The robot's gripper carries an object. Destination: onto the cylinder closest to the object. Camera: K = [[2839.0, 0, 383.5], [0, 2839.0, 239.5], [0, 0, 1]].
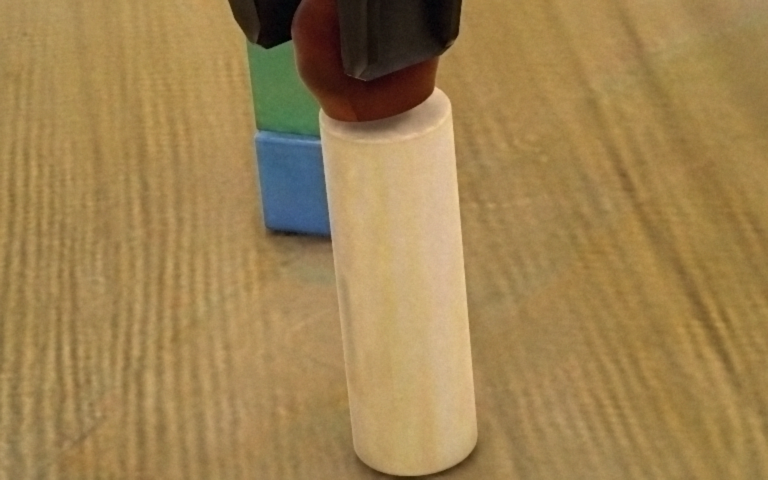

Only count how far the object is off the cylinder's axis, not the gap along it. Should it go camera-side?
No.
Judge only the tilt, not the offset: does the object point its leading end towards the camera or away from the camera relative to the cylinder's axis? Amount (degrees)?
Towards, 4 deg
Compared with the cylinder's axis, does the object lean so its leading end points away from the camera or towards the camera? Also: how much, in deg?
Towards, 4 deg
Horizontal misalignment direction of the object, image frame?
left
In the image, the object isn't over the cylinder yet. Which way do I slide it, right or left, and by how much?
Right, 1.1 mm
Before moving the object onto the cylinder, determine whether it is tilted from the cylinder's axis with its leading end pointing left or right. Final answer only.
Right
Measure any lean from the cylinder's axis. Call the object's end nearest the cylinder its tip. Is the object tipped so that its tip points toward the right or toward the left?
Its tip points toward the right.
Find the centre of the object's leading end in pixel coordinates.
[378, 96]
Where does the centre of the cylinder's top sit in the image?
[384, 107]
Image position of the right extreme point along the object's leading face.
[436, 84]
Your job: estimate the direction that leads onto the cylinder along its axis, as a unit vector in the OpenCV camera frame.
[0.08, 0.86, 0.50]
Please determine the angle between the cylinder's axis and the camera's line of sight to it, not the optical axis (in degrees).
63 deg
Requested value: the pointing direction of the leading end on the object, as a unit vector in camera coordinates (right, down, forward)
[0.21, 0.88, 0.43]
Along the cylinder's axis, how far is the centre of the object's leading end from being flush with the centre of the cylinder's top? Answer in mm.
3.5 mm
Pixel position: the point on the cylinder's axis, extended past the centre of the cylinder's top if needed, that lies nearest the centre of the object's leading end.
[383, 93]
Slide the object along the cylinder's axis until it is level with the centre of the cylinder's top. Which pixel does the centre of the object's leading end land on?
[380, 110]
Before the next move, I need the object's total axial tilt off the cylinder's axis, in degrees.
8 deg
